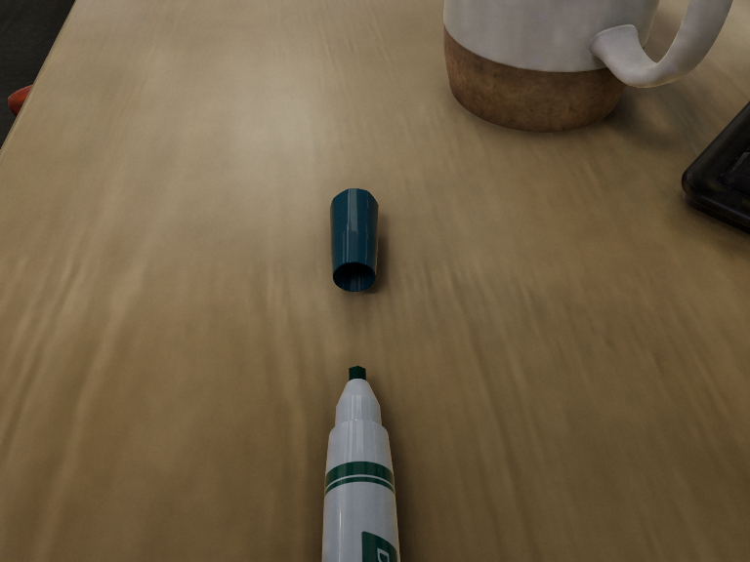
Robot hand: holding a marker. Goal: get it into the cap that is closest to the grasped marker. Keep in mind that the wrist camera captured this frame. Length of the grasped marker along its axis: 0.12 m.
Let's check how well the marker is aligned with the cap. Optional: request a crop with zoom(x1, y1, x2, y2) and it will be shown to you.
zoom(210, 230, 480, 500)
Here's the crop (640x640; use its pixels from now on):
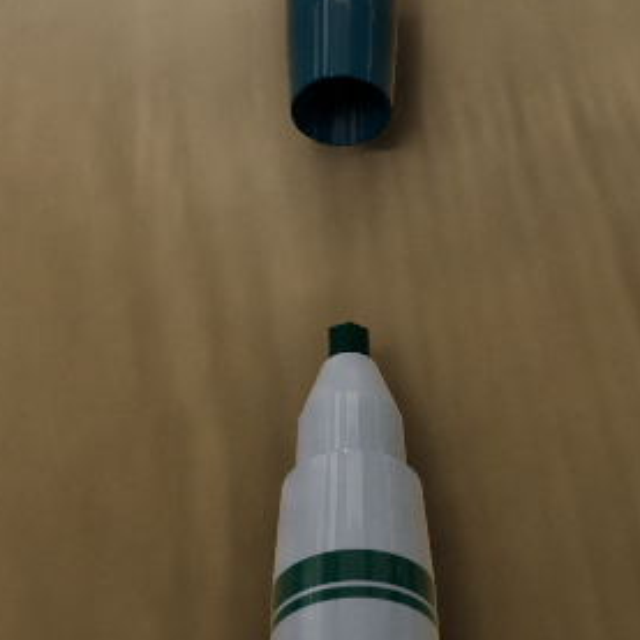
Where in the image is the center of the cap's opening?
[341, 111]
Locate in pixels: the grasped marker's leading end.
[344, 324]
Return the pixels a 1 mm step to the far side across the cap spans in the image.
5.2
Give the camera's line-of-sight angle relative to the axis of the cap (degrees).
45 degrees
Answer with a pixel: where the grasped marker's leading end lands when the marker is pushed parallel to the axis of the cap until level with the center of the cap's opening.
[344, 127]
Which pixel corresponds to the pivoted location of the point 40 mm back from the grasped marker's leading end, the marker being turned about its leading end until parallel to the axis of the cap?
[344, 630]
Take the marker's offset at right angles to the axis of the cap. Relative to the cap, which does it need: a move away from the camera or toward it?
toward
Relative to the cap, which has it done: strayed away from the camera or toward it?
away
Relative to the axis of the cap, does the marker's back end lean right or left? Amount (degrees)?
right, 1 degree
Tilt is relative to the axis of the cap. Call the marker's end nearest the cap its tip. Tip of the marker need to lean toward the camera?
Yes
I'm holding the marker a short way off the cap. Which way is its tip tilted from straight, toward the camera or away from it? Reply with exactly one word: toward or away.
away
